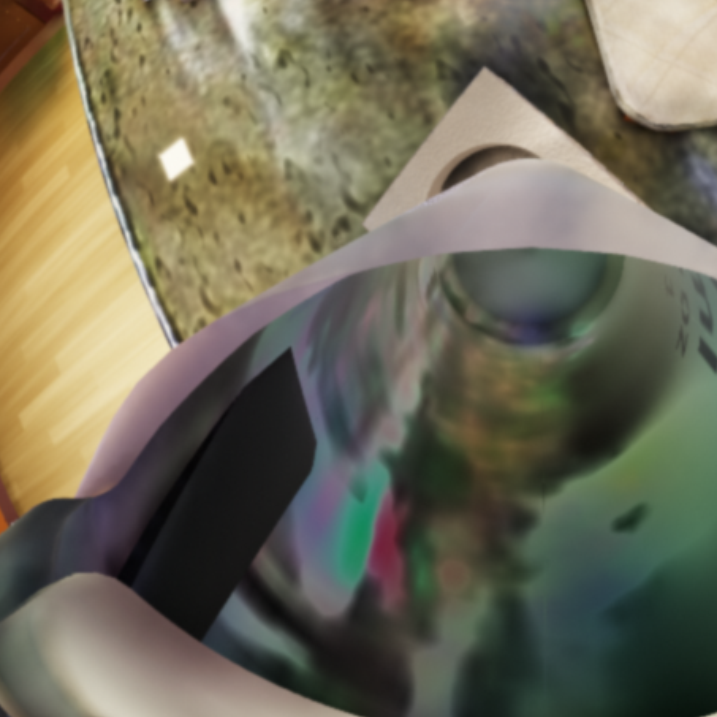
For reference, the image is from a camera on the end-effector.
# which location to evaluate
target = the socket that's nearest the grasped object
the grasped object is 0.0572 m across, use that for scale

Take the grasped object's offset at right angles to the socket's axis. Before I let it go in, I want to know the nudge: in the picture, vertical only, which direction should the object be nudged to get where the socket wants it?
Up
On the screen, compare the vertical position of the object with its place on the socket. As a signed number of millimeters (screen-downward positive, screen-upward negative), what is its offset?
+7 mm
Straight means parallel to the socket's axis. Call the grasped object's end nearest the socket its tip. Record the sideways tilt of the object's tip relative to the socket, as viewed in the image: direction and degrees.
Left, 13°
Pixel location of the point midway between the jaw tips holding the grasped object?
(528, 398)
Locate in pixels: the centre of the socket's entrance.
(495, 220)
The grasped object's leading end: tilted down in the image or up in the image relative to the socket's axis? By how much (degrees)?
up, 5°
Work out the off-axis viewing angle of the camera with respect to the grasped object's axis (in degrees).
12°
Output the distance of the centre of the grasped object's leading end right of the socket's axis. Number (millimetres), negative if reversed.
20
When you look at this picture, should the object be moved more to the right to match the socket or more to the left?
left
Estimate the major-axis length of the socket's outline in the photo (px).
155 px
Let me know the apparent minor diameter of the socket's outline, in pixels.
147 px
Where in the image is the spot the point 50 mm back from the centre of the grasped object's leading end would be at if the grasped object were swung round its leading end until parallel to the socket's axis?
(478, 276)
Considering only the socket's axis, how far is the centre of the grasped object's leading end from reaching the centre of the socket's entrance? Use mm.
29 mm
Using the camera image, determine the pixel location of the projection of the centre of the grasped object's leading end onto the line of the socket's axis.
(468, 226)
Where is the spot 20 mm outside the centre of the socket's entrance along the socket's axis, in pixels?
(477, 224)
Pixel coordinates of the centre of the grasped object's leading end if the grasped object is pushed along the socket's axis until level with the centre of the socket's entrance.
(547, 241)
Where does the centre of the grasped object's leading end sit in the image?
(529, 250)
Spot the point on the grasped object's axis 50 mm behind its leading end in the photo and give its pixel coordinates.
(529, 296)
